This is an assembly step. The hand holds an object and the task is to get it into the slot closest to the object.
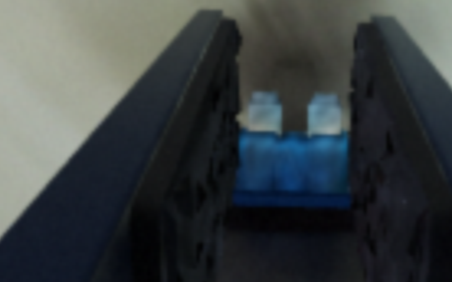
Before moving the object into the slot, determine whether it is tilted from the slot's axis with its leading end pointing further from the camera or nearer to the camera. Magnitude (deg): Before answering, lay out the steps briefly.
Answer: Leading end at (292, 198)
10 mm back along its center line: (294, 144)
If it were straight, that would be at (294, 153)
The difference has a component of 10.6 px further from the camera
At about 4.34 px/mm, that's 10.6 / 4.34 = 2.4 mm
Its tail end leans asin(2.4 / 10) = 14° that way, so its leading end points nearer to the camera
Answer: 14 degrees nearer
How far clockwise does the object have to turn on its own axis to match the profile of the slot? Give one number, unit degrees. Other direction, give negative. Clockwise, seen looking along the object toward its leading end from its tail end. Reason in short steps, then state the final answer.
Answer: Across its leading end, its midline runs from (234, 196) to (349, 199)
Matched to the slot, that would run from (234, 197) to (349, 198)
So it's rolled about 2° clockwise
Answer: -2
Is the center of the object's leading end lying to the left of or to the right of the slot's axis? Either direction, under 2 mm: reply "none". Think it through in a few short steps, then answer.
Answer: Leading end at (292, 198), slot at (293, 204)
Gap along the axis ≈ 1.7 mm
Pushed straight in, it lands at (292, 205)
Its miss has a component of 1.3 px to the left
Scale that way ≈ 6.0 px/mm
Offset = 1.3 / 6.0 = 0.2 mm
Answer: none
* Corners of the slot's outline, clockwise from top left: (222, 179), (363, 181), (370, 232), (214, 231)
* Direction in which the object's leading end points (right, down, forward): [-0.05, 0.93, 0.36]
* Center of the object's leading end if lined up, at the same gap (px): (293, 197)
